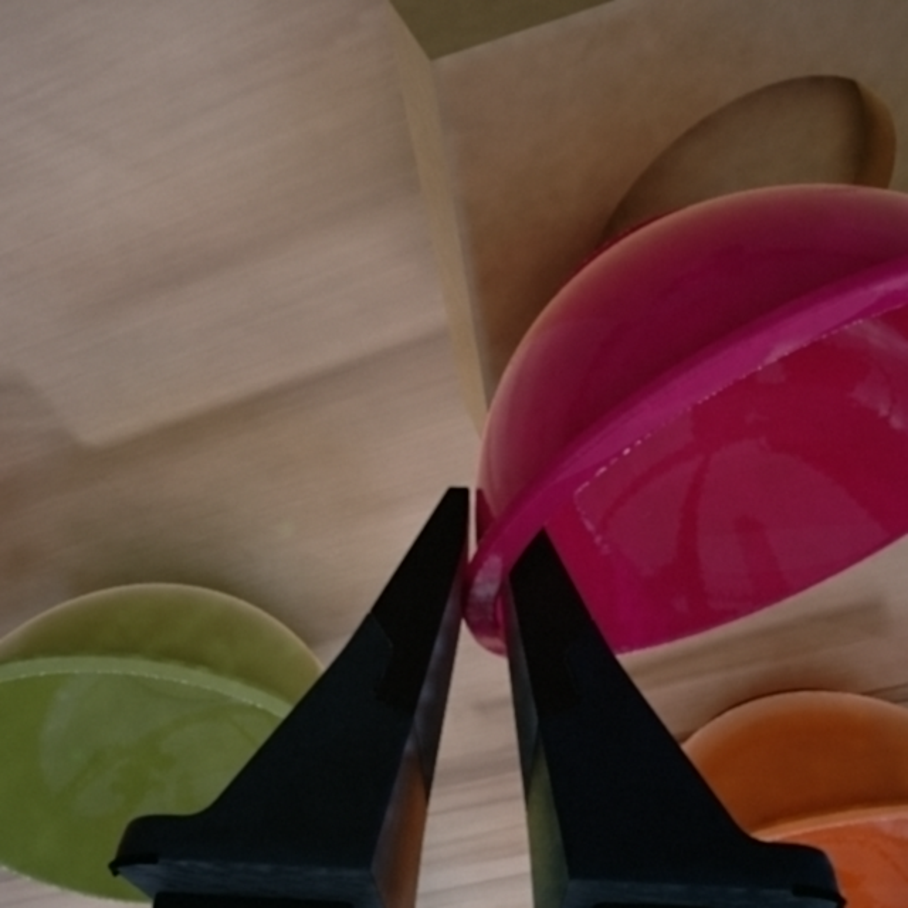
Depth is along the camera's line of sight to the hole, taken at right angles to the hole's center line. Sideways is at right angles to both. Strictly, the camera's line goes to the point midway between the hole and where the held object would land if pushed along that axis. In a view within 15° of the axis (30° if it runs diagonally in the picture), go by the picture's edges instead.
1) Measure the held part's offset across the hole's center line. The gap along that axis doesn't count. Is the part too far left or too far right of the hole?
left

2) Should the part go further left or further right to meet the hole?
right

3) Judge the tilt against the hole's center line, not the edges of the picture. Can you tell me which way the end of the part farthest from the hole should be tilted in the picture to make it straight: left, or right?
Right

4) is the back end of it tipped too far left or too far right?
left

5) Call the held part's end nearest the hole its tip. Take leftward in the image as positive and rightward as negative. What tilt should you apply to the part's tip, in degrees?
3.5°

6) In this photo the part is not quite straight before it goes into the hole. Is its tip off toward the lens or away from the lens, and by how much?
Toward the lens, 3.0°

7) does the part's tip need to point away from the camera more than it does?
yes

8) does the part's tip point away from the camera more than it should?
no
